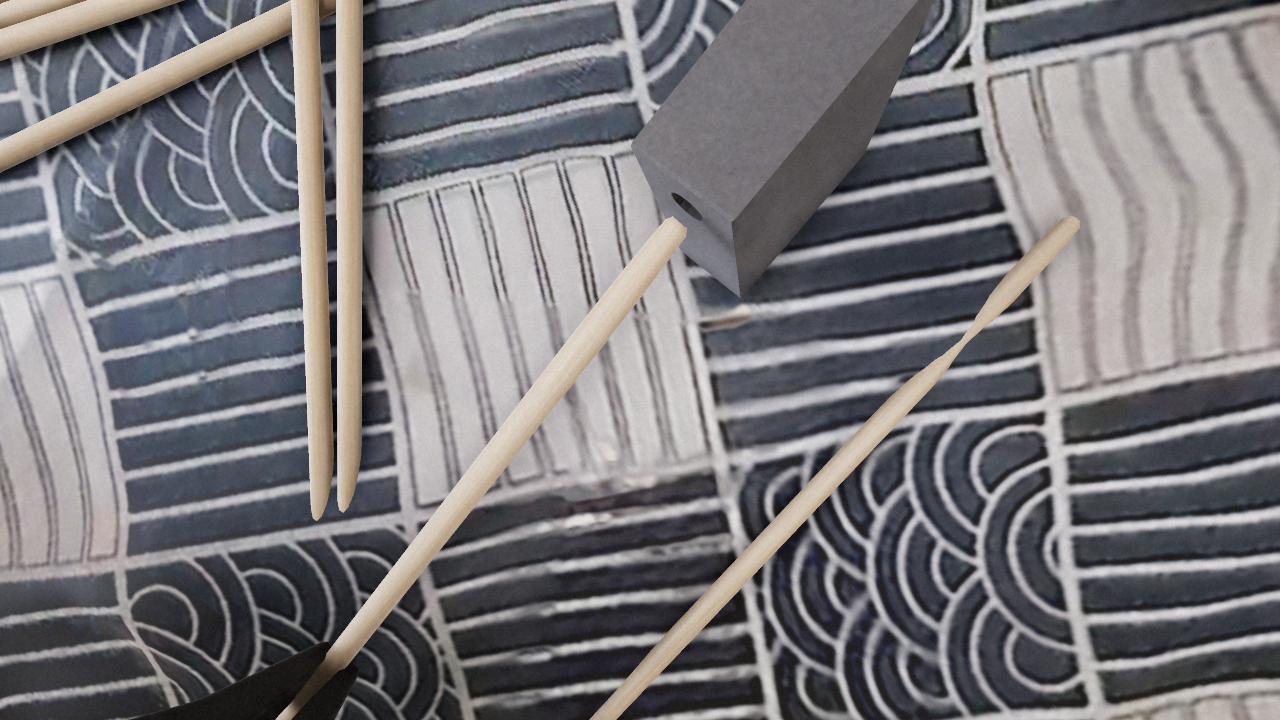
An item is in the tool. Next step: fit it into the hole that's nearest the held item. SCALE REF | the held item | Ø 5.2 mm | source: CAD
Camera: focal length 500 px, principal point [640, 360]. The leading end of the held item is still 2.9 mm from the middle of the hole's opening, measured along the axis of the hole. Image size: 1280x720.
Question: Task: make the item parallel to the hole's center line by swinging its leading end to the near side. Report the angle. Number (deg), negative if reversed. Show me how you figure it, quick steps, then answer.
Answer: Leading end at [680, 222]
50 mm back along its center line: [501, 450]
If it were straight, that would be at [475, 470]
The difference has a component of 25.4 px to the far side
At about 2.52 px/mm, that's 25.4 / 2.52 = 10.1 mm
Its tail end leans asin(10.1 / 50) = 12° that way, so its leading end points to the near side
Final answer: -12
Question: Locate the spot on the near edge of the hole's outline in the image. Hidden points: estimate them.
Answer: [690, 203]
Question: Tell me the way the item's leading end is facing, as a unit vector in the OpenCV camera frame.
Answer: [0.62, -0.74, -0.28]
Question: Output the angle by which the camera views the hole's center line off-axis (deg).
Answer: 78
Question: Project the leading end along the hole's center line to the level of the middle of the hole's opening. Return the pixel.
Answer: [692, 207]
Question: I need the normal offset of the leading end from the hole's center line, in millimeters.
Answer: 2.2
